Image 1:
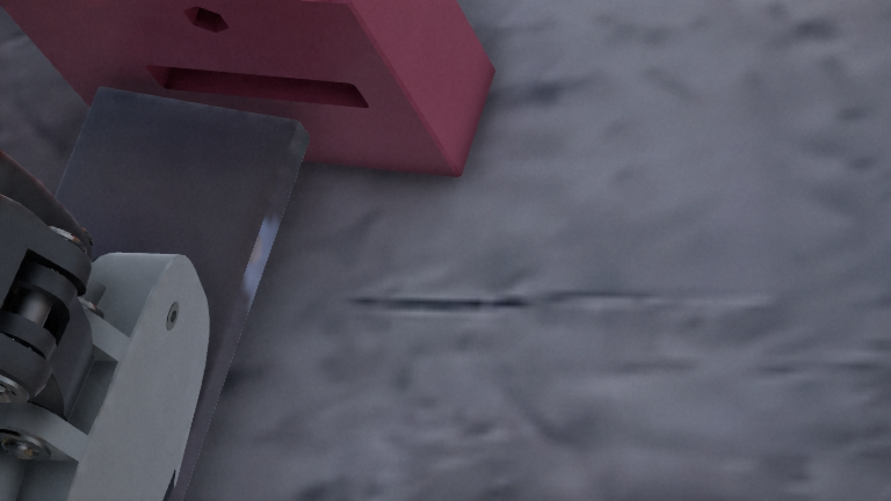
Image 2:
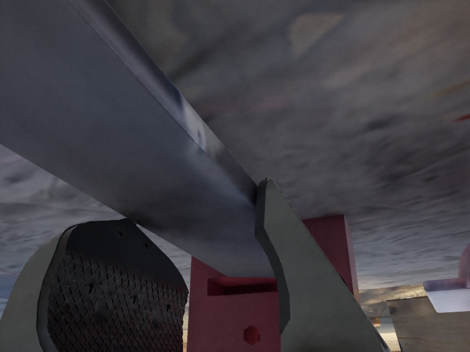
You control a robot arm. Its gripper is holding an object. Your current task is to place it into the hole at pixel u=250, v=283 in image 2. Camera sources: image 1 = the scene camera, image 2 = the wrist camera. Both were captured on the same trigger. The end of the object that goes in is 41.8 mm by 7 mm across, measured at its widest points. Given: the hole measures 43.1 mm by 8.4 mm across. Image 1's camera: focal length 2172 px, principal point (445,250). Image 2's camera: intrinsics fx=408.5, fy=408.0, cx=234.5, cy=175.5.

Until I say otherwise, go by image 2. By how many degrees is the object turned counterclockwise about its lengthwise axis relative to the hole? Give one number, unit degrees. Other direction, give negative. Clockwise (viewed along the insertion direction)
-5
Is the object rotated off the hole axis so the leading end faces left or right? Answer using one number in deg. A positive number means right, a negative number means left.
0
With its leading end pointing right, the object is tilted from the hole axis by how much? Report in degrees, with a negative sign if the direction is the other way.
0
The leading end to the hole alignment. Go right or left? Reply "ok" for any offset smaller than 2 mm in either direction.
Left
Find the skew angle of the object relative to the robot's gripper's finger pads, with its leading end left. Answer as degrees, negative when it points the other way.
0
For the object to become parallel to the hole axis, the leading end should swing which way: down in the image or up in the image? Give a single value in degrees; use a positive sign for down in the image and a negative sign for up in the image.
0
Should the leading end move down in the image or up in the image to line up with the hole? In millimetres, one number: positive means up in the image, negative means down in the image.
-4.3
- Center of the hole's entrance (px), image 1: (255,86)
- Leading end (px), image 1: (204,107)
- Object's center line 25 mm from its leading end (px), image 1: (158,228)
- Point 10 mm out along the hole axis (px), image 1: (237,134)
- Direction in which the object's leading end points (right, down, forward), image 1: [0.29, -0.88, 0.37]
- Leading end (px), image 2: (273,270)
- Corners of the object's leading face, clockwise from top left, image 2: (230,262), (320,261), (320,278), (228,278)
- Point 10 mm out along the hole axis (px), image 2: (242,278)
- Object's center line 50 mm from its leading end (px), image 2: (230,234)
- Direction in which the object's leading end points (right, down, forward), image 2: [0.37, 0.43, 0.83]
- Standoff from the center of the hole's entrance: 3.0 mm
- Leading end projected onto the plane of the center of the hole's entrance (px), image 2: (275,271)
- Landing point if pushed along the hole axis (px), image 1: (210,93)
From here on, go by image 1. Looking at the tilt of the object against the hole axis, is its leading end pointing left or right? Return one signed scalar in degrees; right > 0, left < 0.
0
